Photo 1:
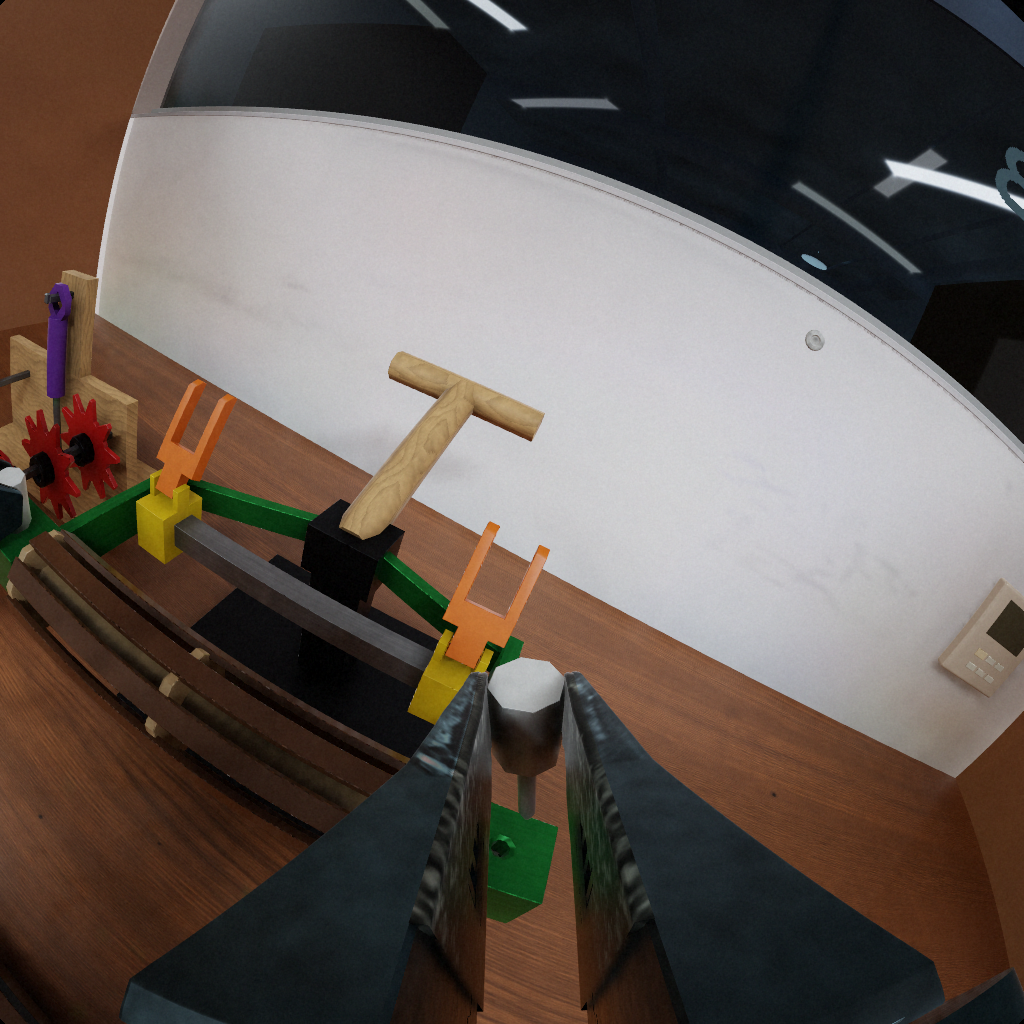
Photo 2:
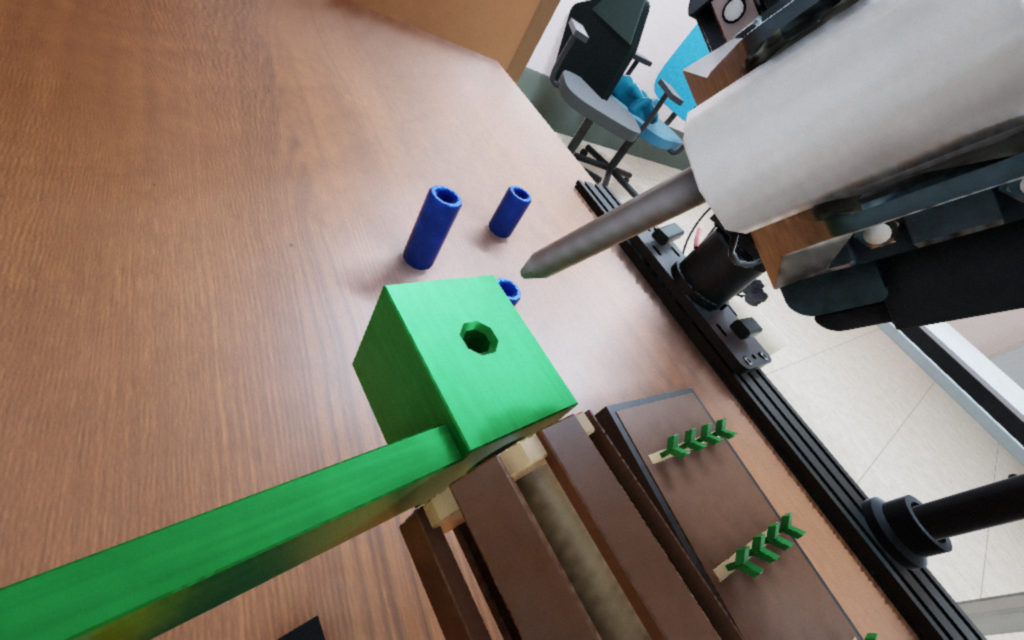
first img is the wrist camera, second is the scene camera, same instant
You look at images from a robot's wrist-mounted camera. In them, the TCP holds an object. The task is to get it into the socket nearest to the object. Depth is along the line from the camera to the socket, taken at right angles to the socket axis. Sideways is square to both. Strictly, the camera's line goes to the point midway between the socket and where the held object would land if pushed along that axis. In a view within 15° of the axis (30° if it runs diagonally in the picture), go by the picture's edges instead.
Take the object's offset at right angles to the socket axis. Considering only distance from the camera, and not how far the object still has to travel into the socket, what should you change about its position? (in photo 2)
Move it farther from the camera
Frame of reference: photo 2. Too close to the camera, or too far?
Too close.
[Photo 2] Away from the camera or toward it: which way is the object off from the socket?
toward
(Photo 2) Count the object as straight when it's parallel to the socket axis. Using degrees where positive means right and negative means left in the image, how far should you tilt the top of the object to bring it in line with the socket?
-21°
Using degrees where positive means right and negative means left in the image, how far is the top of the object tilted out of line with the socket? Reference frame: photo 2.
21°
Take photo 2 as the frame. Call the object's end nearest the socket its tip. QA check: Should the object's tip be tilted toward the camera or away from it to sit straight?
The tip should be tilted 10° toward the camera.
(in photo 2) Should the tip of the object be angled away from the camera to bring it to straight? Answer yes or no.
no
